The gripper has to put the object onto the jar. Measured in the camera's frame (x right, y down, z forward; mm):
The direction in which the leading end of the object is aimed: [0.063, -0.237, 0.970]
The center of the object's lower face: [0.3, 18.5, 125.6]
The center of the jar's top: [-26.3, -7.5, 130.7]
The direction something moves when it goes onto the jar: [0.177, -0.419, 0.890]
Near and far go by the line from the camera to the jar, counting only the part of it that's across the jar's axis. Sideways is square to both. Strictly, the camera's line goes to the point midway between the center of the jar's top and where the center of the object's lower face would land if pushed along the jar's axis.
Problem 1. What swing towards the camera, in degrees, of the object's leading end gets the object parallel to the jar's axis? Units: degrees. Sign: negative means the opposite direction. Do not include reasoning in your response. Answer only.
13

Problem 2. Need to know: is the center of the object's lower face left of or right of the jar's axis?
right

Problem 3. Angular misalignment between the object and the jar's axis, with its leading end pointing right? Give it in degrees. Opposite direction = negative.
0

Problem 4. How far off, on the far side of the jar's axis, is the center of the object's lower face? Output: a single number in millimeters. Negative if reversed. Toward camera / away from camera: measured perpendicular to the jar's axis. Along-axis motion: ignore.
4.7
